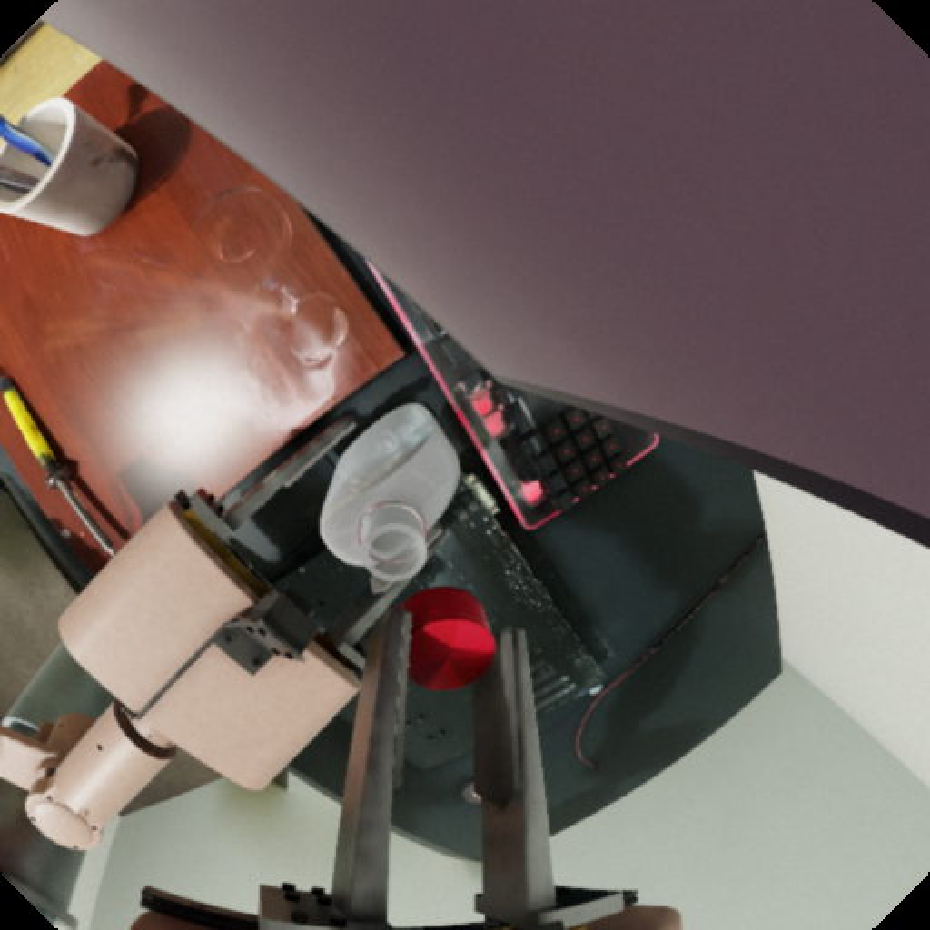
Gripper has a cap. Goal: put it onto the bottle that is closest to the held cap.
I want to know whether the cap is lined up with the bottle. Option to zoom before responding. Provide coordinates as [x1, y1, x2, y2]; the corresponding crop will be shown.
[350, 480, 550, 680]
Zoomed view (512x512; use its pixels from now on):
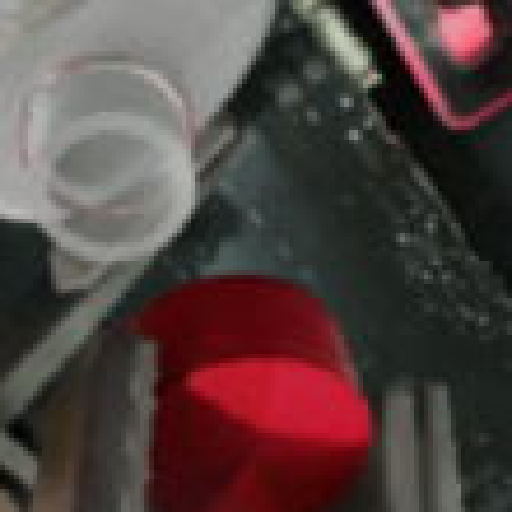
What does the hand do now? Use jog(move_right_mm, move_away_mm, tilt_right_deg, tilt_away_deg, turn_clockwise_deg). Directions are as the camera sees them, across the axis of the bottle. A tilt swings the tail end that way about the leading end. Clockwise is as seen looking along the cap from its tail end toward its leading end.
jog(-11.2, -14.4, 1, 0, 0)
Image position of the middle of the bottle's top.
(112, 189)
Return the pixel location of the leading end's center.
(229, 369)
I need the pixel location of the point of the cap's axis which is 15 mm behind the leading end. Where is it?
(248, 443)
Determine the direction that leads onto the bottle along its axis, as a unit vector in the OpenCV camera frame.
[-0.20, -0.27, 0.94]
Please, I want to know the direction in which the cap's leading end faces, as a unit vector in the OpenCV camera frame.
[-0.20, -0.28, 0.94]
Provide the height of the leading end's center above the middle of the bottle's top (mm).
28.9 mm
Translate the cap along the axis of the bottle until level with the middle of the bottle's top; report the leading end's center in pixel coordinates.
(200, 258)
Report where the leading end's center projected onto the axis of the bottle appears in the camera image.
(125, 296)
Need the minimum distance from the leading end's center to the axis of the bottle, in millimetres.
18.3 mm
